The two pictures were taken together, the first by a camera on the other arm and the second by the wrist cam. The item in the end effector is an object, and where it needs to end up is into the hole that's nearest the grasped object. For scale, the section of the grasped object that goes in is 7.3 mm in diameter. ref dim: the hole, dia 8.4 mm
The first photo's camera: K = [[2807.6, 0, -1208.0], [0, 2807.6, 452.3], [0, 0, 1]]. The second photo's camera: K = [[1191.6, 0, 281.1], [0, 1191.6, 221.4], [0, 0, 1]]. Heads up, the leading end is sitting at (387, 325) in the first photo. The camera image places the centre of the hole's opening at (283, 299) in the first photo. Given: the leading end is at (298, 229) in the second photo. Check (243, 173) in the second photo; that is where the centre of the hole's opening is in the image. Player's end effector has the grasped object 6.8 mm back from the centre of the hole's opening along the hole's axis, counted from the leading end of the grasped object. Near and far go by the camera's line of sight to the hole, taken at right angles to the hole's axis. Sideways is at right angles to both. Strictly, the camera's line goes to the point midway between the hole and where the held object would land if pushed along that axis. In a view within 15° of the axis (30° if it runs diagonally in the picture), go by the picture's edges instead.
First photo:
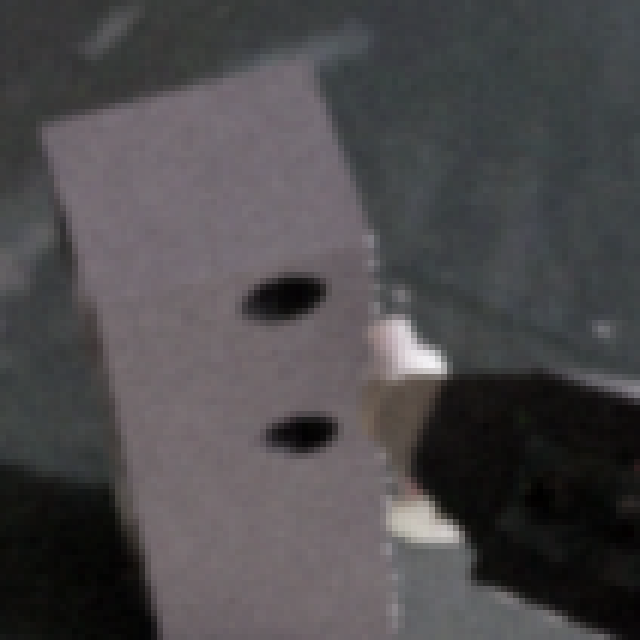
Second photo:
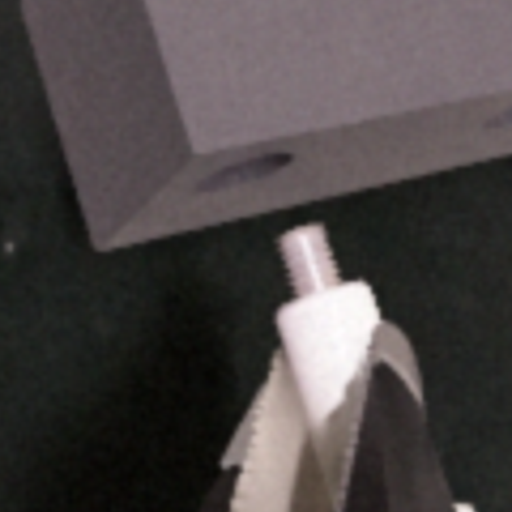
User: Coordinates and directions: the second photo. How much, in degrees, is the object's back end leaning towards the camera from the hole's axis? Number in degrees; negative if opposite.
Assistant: -1
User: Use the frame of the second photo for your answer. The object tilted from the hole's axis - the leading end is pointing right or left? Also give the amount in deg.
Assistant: 0°
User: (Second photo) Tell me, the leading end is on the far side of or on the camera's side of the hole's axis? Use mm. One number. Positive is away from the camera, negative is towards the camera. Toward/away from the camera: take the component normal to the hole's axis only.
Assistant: -8.0
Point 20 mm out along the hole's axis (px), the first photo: (334, 455)
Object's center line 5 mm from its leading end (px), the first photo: (400, 364)
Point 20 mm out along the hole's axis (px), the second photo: (322, 414)
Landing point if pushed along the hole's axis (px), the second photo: (269, 141)
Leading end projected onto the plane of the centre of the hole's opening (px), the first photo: (369, 273)
